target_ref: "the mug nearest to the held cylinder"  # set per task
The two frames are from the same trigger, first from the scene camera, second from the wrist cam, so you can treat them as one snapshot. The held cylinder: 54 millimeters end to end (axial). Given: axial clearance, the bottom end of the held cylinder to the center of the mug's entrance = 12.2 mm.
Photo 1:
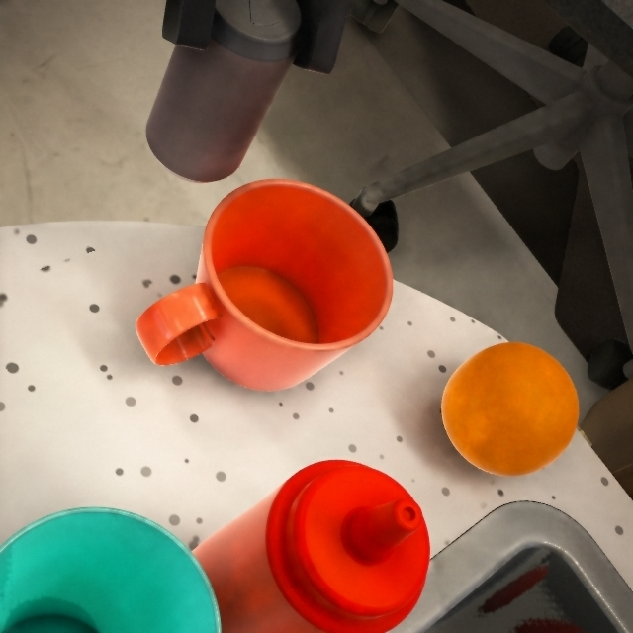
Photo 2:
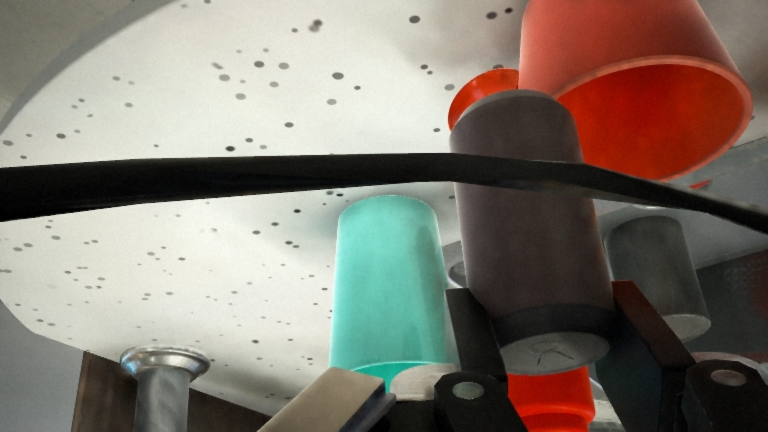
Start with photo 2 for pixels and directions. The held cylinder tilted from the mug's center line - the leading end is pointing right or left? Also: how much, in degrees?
left, 1 deg
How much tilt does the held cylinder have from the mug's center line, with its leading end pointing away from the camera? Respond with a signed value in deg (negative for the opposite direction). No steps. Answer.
0
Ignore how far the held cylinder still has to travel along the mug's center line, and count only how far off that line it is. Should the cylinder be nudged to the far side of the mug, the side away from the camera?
Yes
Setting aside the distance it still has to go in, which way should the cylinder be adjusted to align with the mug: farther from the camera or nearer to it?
Farther
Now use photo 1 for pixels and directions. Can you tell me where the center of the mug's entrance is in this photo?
(301, 261)
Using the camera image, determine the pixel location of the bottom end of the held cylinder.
(191, 149)
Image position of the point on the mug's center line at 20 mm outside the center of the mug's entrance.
(327, 222)
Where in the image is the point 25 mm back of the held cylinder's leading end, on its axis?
(218, 88)
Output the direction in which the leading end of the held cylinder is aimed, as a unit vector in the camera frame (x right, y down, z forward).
[-0.38, 0.48, 0.79]
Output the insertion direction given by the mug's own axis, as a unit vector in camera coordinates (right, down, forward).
[-0.37, 0.48, 0.80]
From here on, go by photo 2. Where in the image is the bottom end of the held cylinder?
(509, 121)
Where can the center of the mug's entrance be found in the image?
(631, 133)
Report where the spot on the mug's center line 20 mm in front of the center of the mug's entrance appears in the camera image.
(647, 201)
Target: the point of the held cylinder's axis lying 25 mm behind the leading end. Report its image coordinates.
(526, 220)
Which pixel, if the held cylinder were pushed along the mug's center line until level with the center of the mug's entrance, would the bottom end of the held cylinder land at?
(502, 78)
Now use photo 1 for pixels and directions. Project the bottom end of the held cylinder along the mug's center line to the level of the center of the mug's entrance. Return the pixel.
(180, 175)
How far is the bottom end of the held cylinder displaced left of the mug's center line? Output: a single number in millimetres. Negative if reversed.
42
